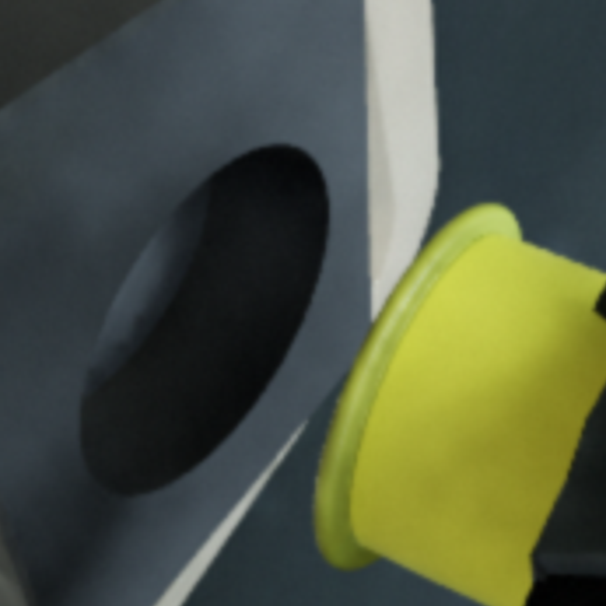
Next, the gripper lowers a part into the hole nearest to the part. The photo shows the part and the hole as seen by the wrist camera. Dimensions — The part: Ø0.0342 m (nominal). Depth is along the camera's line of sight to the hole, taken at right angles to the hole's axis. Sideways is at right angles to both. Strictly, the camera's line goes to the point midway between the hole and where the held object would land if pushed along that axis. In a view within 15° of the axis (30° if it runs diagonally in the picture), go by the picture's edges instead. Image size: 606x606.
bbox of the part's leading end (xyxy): [309, 200, 510, 565]
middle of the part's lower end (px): x=421, y=377
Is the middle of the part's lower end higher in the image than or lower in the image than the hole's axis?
higher
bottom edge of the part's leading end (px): x=335, y=565
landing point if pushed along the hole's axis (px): x=231, y=291
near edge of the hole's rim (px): x=127, y=276
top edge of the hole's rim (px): x=308, y=153
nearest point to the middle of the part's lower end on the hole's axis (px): x=410, y=405
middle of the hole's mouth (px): x=220, y=317
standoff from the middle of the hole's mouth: 21.1 mm
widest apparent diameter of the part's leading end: 395 px
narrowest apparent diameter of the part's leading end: 126 px
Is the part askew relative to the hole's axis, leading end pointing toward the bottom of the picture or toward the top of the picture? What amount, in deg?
down, 1 deg
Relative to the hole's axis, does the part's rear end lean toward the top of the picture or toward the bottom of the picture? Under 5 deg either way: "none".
none
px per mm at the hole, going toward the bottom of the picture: 11.1
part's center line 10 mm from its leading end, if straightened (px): x=518, y=422
